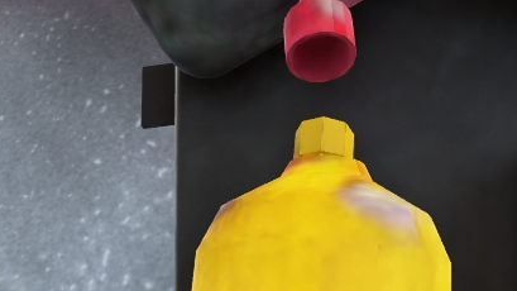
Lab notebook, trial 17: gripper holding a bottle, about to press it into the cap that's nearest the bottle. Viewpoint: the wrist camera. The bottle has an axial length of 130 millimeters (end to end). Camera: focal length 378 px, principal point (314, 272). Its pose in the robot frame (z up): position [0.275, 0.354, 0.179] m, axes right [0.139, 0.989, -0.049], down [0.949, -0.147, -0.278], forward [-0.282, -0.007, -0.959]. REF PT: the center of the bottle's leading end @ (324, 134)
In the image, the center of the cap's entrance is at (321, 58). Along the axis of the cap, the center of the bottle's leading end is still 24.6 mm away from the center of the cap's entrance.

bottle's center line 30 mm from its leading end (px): (317, 244)
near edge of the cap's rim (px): (319, 33)
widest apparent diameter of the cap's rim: 60 px
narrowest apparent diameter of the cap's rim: 45 px
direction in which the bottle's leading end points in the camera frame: [0.07, -0.98, 0.19]
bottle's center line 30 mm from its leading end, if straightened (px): (332, 243)
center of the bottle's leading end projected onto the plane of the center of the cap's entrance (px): (318, 53)
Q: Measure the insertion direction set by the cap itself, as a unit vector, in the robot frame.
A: [-0.99, 0.08, 0.08]
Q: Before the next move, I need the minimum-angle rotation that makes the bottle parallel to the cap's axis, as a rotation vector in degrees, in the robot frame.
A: [1, 0, 7]
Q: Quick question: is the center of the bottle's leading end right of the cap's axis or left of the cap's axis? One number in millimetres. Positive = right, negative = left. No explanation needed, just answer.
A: -1
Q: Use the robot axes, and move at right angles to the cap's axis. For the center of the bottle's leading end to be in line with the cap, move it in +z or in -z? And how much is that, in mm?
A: -z, 2 mm
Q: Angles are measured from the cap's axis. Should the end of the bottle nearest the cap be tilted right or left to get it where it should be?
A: left
